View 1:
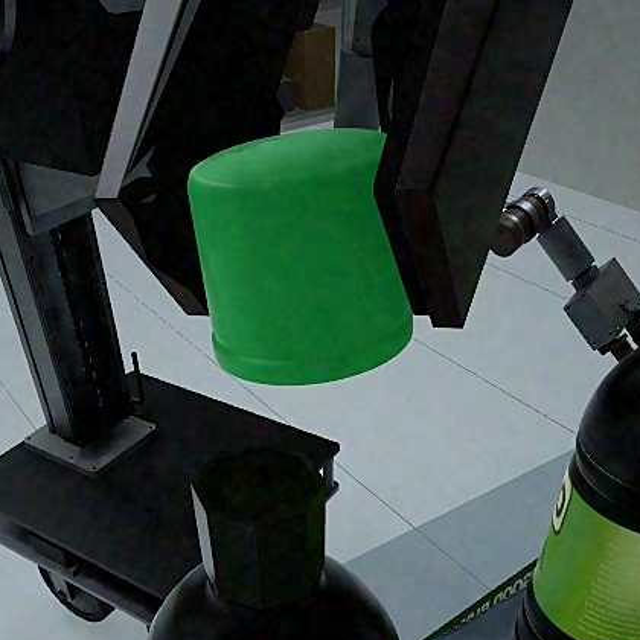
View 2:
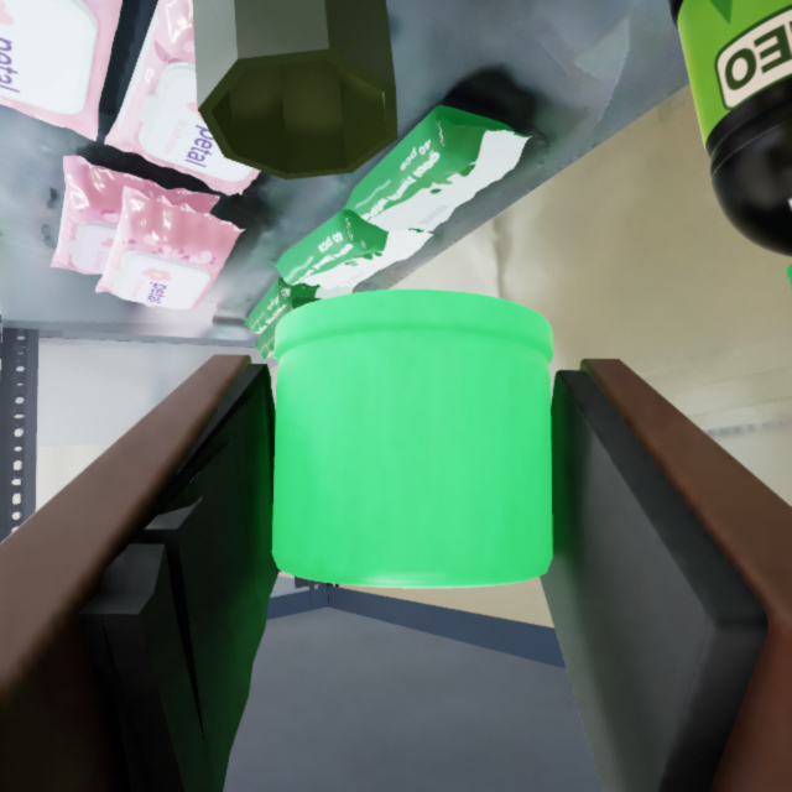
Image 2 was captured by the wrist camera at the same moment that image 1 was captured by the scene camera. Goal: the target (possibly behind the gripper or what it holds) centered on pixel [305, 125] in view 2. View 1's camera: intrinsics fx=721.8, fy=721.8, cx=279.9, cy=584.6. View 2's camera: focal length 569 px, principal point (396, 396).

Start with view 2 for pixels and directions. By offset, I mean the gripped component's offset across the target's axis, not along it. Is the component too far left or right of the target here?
right

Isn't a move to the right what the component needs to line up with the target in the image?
No

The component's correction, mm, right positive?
-10.2 mm

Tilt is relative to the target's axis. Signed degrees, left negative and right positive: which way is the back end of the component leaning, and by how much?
-7°

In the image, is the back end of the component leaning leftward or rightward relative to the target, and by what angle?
Leftward, 7°

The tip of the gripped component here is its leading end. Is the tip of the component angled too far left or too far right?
Too far right

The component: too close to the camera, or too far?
Too close

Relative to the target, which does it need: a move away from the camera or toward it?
away
